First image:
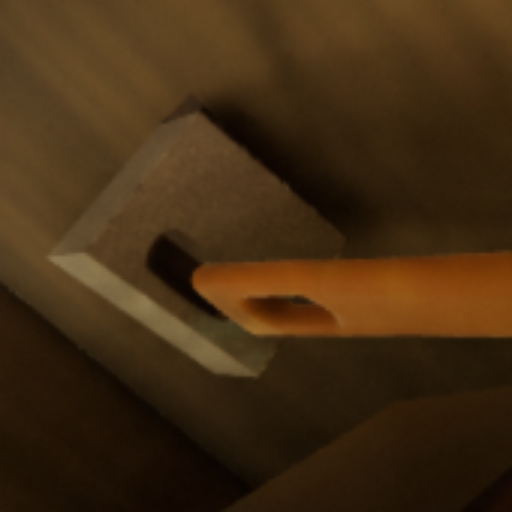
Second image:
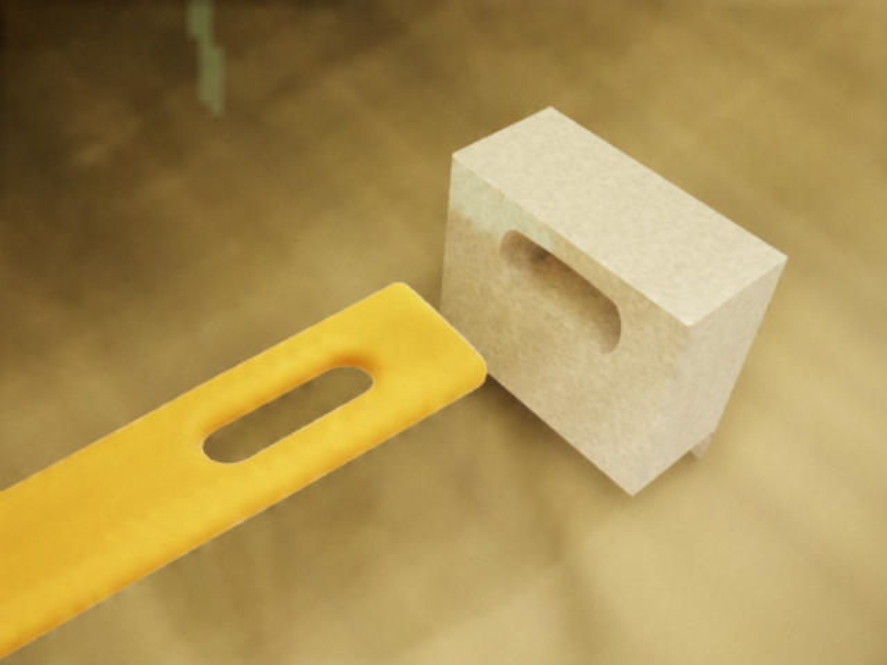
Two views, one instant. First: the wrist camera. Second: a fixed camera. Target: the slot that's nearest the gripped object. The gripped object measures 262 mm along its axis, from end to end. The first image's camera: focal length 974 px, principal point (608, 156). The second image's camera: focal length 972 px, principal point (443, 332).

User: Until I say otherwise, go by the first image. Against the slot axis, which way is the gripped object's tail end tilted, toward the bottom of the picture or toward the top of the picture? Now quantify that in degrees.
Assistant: Down, 1°
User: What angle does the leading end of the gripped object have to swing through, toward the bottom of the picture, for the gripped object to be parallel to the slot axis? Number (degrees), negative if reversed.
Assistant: 1
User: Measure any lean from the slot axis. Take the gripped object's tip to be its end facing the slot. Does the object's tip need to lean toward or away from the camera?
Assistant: It needs to lean away from the camera.
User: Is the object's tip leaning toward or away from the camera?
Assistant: It's leaning toward the camera.
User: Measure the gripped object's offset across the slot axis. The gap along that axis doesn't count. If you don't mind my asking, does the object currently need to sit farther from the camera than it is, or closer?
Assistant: farther
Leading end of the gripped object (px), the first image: (227, 300)
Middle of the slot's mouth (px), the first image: (198, 276)
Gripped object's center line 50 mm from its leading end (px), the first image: (360, 302)
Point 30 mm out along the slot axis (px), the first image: (256, 272)
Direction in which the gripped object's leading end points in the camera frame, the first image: [-0.77, 0.09, 0.64]
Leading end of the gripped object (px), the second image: (446, 326)
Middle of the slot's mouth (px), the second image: (557, 289)
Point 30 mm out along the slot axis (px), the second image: (424, 371)
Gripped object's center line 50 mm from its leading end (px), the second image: (139, 490)
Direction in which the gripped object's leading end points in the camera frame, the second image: [0.79, -0.42, 0.45]
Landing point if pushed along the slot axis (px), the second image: (565, 255)
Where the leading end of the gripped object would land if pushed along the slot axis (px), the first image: (178, 302)
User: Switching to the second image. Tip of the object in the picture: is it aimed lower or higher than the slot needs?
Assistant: lower
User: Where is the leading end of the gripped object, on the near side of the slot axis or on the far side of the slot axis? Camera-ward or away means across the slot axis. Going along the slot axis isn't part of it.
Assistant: Near side
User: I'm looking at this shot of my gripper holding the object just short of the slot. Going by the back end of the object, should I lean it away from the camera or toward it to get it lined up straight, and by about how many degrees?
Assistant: Toward the camera, 3°
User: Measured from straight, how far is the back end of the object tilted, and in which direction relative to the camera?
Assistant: 3°, away from the camera
